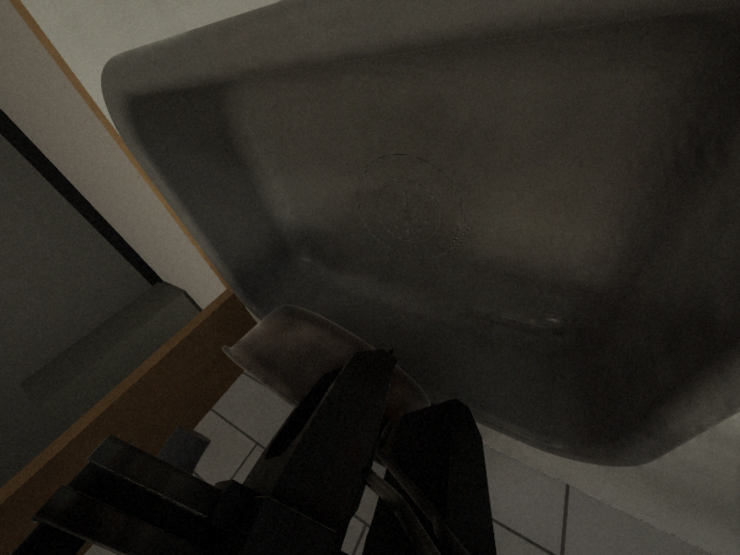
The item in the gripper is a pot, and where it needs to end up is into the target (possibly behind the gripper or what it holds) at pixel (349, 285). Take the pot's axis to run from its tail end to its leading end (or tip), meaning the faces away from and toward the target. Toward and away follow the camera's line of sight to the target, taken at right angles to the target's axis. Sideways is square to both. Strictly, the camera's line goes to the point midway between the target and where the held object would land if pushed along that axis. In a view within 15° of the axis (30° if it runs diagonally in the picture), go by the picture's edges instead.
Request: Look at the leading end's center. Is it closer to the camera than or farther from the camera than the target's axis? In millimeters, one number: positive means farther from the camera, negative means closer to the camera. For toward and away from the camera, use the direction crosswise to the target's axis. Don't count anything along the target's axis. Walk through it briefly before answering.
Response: Leading end at (353, 353), target at (349, 285)
Gap along the axis ≈ 14.4 mm
Pushed straight in, it lands at (368, 331)
Its miss has a component of 25.9 px farther from the camera
Scale that way ≈ 1.0 px/mm
Offset = 25.9 / 1.0 = 25.9 mm
Answer: 25.9
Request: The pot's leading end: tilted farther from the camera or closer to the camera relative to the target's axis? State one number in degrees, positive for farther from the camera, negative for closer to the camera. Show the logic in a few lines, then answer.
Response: If it were straight, the pot would be seen about 69° from end-on
It's seen about 81° from end-on
Its tail end leans 81 - 69 = 12° farther from the camera, so its leading end points closer to the camera
Answer: -12
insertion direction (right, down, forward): [0.49, -0.66, 0.57]
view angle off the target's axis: 59 deg
